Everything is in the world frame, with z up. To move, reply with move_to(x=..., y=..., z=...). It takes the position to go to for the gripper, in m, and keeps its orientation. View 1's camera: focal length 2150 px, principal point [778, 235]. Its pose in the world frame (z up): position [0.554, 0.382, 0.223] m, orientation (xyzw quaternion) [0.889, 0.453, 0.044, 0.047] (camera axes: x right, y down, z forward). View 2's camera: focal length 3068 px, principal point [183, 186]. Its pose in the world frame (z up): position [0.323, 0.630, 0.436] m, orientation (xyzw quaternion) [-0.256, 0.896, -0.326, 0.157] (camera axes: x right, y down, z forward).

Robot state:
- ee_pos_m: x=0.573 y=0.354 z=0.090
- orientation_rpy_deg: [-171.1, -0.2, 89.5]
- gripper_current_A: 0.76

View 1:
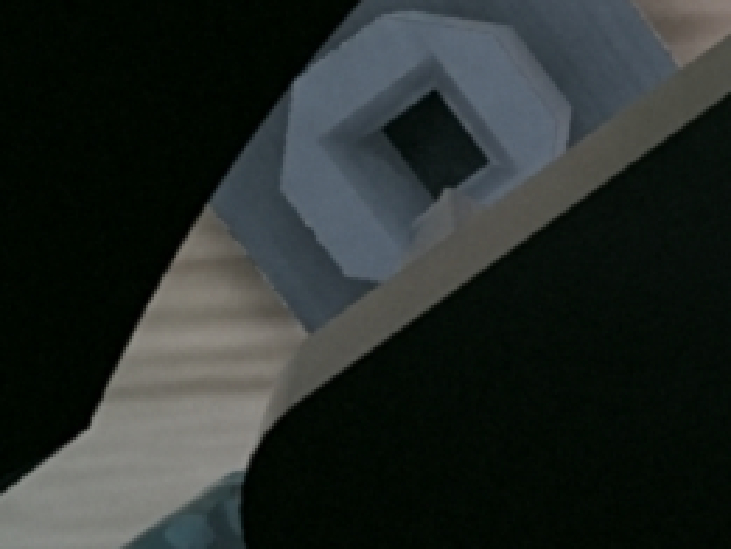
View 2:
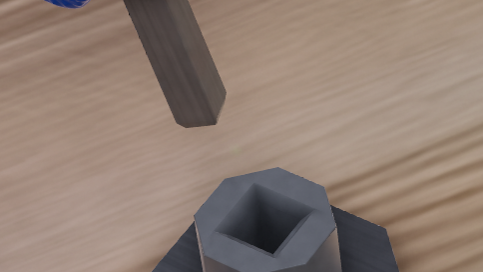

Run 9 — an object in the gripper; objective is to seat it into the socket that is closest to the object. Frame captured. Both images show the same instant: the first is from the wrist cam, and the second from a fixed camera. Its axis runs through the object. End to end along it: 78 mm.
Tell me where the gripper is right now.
x=0.573 y=0.354 z=0.090
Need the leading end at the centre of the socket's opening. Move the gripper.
move_to(x=0.566, y=0.351, z=0.064)
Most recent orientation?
[-171.1, -0.2, 89.5]
